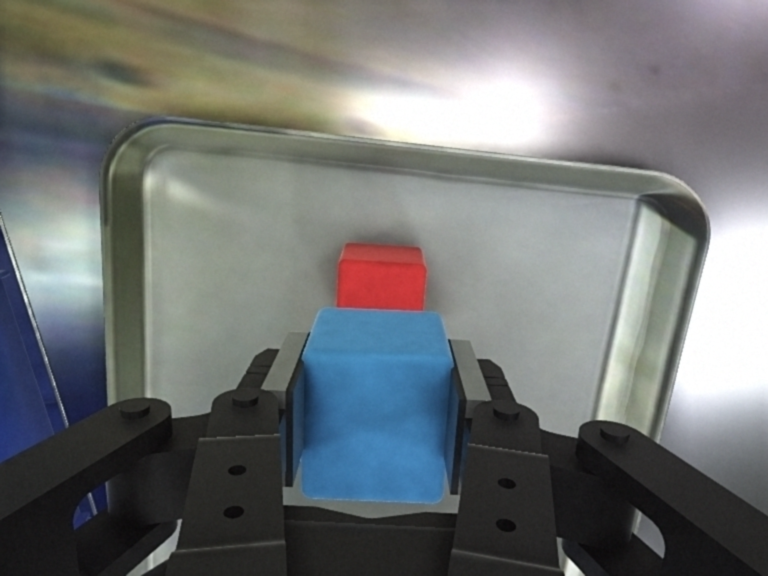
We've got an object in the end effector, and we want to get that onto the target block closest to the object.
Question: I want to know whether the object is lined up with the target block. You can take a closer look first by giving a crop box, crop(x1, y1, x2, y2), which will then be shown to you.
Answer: crop(230, 160, 580, 510)
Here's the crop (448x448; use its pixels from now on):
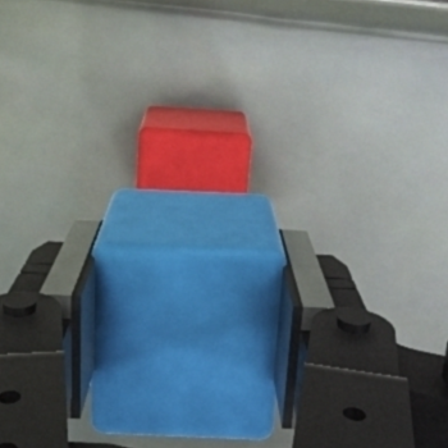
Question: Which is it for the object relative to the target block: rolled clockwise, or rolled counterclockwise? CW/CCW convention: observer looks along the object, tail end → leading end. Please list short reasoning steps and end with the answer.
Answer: Across its leading end, its midline runs from (113, 266) to (264, 272)
Matched to the target block, that would run from (113, 264) to (264, 274)
So it's rolled about 2° counterclockwise
Answer: counterclockwise
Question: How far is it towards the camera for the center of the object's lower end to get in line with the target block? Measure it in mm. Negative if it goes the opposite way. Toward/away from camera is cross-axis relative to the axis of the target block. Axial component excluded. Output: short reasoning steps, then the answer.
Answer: Leading end at (189, 269), target block at (191, 192)
Gap along the axis ≈ 75.4 mm
Pushed straight on, it lands at (192, 171)
Its miss has a component of 21.7 px towards the camera
Scale that way ≈ 2.99 px/mm
Offset = 21.7 / 2.99 = 7.3 mm
Answer: -7.3
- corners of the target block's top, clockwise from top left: (139, 129), (251, 137), (241, 252), (134, 245)
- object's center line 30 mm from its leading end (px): (185, 336)
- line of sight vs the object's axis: 24 degrees
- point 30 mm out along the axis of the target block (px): (190, 226)
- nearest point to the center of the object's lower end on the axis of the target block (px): (187, 299)
